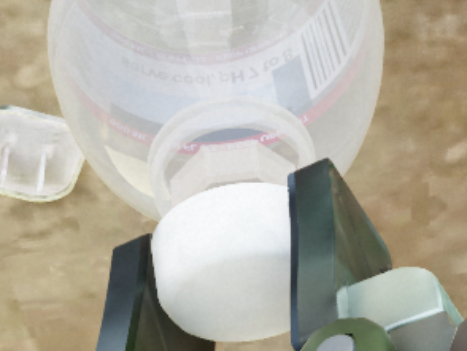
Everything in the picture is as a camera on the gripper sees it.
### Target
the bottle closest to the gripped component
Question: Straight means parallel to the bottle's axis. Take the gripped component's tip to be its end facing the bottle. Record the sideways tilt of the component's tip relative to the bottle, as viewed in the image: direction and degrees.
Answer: Left, 2°
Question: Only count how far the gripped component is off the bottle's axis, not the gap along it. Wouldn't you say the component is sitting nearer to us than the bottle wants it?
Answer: Yes
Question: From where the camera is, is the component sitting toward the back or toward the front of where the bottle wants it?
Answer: front
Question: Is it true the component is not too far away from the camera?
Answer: Yes
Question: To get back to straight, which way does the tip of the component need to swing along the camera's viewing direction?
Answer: Away from the camera
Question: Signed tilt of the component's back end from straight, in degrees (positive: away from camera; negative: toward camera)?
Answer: +14°
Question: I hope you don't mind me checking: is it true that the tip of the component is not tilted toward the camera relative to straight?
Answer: No
